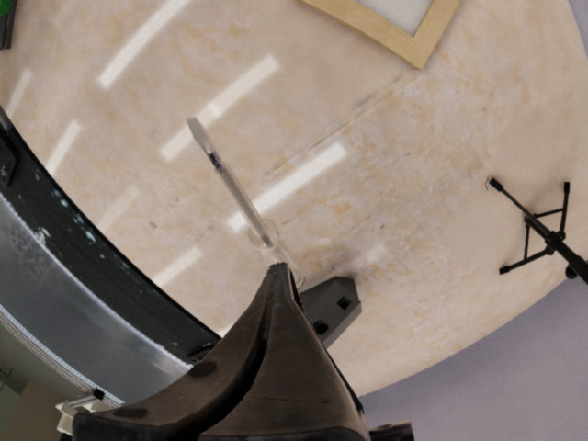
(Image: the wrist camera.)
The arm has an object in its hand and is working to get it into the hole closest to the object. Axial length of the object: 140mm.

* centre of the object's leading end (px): (294, 281)
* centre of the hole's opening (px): (320, 327)
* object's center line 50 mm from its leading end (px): (275, 253)
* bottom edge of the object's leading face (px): (294, 290)
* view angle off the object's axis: 20 degrees
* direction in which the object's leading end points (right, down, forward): [0.19, 0.47, 0.86]
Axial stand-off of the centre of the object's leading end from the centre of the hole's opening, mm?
Can't tell exactly at this size: roughly 105 to 137 mm. A closer look would help.
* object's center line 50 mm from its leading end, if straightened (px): (271, 245)
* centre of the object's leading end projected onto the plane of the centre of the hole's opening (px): (322, 323)
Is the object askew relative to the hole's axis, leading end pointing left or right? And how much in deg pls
left, 2 degrees
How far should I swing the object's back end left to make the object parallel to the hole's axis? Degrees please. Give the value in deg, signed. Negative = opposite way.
2
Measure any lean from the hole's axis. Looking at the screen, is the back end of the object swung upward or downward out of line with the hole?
downward
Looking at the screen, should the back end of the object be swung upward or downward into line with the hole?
upward
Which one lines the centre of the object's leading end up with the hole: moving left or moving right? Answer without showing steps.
left
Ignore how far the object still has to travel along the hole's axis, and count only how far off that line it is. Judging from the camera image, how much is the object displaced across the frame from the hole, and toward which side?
2.0 mm toward the right
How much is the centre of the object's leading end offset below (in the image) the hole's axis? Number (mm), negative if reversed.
-3.2
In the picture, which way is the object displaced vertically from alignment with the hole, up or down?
Up
